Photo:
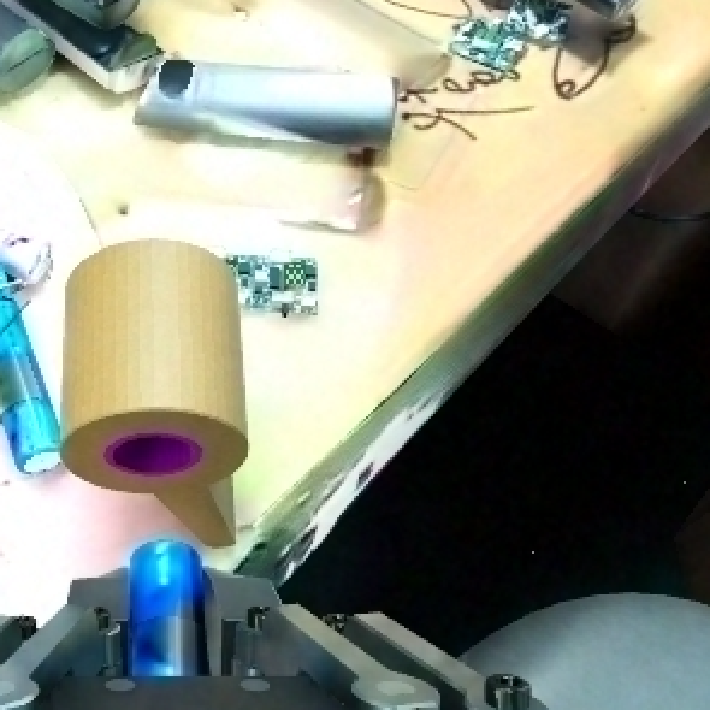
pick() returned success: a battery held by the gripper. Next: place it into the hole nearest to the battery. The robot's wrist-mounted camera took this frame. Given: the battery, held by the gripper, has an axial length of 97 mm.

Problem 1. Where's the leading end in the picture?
(165, 559)

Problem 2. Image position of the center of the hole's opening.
(153, 455)

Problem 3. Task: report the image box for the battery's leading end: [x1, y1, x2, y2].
[128, 537, 201, 579]

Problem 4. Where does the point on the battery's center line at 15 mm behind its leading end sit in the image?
(166, 611)

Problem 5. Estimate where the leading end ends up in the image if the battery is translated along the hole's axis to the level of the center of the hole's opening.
(162, 461)

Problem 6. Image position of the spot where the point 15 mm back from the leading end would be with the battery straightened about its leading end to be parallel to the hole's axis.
(166, 617)

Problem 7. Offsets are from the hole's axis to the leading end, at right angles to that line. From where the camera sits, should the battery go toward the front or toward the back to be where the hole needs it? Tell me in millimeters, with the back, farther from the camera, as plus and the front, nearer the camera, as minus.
-3.2 mm

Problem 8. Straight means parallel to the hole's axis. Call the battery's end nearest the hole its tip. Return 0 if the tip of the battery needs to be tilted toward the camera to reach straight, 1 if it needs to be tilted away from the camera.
0

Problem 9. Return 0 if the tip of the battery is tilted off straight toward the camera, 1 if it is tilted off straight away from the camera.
1

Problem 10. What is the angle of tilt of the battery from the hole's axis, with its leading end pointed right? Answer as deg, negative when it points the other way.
0

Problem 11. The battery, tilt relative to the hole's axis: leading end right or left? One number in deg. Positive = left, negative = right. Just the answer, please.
0
